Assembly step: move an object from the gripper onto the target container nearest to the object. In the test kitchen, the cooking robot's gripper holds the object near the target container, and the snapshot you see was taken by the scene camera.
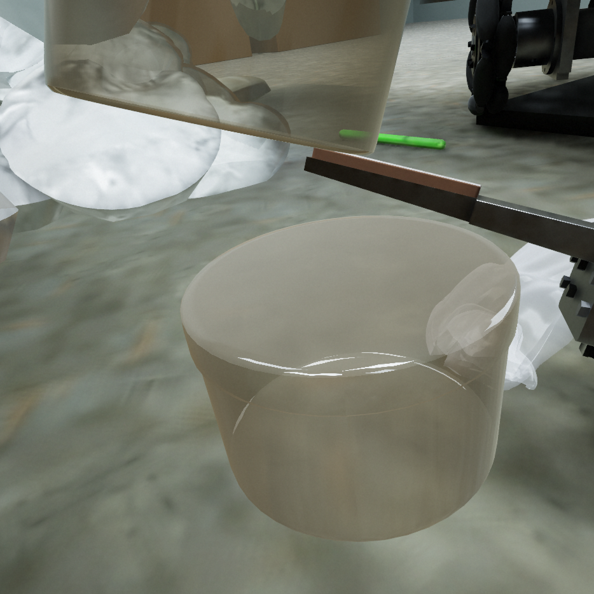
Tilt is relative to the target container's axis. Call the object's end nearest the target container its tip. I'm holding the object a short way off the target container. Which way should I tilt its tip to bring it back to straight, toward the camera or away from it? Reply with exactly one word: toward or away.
away
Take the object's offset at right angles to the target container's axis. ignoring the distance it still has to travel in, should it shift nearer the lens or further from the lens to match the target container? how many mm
nearer the lens, 27 mm
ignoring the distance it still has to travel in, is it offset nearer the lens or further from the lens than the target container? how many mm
further from the lens, 27 mm
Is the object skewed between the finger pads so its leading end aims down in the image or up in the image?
down
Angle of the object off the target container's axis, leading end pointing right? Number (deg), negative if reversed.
-18.5
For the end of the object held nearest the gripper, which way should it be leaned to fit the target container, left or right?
left
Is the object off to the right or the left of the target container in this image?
The left
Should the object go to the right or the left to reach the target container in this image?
The right
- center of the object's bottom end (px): (220, 125)
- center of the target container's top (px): (344, 272)
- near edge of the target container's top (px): (378, 368)
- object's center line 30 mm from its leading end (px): (235, 8)
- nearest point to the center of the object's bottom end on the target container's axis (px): (330, 129)
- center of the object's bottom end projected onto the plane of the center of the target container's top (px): (245, 250)
